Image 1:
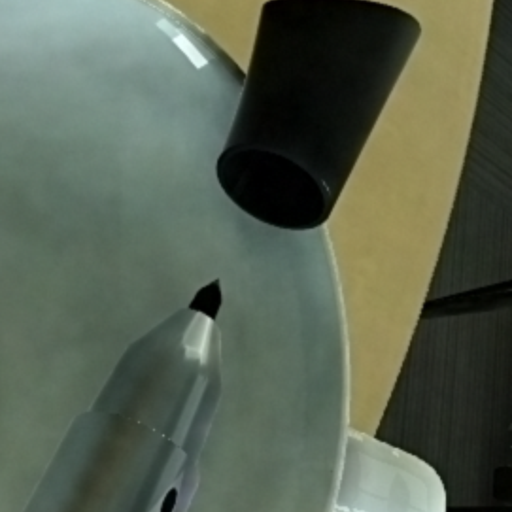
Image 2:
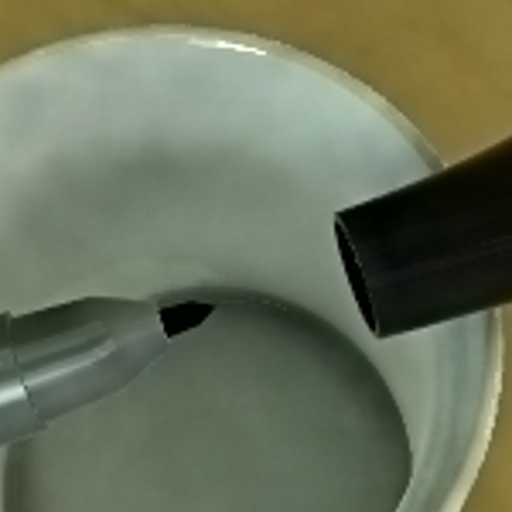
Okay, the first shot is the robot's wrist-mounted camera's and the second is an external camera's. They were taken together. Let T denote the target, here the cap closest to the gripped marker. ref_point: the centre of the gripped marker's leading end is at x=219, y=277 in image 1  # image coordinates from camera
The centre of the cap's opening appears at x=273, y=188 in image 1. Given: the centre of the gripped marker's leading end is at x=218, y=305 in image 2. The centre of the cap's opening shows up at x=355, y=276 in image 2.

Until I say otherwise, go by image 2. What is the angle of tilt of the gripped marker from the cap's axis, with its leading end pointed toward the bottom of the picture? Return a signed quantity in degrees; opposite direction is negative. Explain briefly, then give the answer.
Leading end at x=218, y=305
20 mm back along its center line: x=59, y=359
If it were straight, that would be at x=59, y=356
The difference has a component of 3.0 px toward the bottom of the picture
At about 8.37 px/mm, that's 3.0 / 8.37 = 0.4 mm
Its tail end leans asin(0.4 / 20) = 1° that way, so its leading end points toward the top of the picture
Final answer: -1
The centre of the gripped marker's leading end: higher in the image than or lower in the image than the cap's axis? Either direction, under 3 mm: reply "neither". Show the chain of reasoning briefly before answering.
Leading end at x=218, y=305, cap at x=355, y=276
Gap along the axis ≈ 16.6 mm
Pushed straight in, it lands at x=351, y=262
Its miss has a component of 15.1 px toward the top of the picture
Scale that way ≈ 8.41 px/mm
Offset = 15.1 / 8.41 = 1.8 mm
Final answer: neither
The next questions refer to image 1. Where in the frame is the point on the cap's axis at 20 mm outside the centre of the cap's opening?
x=210, y=309
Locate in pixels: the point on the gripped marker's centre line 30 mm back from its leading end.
x=109, y=503
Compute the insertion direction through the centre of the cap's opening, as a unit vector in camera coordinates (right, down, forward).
[0.39, -0.66, 0.64]
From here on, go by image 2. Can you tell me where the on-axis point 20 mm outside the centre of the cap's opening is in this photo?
x=196, y=328
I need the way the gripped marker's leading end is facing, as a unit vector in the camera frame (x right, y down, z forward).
[0.95, -0.32, 0.00]
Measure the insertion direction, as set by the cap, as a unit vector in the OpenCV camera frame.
[0.95, -0.31, -0.02]
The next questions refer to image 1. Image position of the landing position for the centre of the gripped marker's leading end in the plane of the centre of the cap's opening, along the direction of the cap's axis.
x=271, y=178
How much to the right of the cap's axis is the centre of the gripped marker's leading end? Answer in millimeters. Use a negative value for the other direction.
-0.8
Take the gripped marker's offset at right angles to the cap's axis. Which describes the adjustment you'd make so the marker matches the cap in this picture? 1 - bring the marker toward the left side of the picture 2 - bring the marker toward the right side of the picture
2
